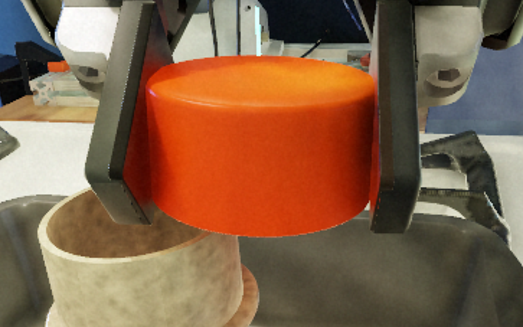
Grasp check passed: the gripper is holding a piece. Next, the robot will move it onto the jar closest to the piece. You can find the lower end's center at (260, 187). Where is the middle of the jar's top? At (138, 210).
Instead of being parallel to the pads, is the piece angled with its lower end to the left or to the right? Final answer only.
left
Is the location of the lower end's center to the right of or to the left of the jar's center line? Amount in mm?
right, 24.8 mm
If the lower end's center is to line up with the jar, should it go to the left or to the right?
left
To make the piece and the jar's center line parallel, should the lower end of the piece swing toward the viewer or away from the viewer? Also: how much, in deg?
away, 1°
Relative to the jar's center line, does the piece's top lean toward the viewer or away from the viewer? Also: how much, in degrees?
away, 1°
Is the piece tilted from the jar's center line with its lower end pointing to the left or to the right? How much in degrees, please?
left, 5°
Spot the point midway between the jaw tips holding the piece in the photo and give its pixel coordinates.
(251, 217)
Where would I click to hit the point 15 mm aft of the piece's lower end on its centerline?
(262, 115)
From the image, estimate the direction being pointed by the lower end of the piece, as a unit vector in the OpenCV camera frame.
[-0.02, 0.93, 0.36]
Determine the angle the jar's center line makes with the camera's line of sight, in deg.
65°
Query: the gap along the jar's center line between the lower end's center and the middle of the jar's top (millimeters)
2.6 mm
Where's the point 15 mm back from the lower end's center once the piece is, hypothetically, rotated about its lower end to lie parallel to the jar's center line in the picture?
(255, 115)
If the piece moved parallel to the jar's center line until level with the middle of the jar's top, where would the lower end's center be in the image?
(261, 199)
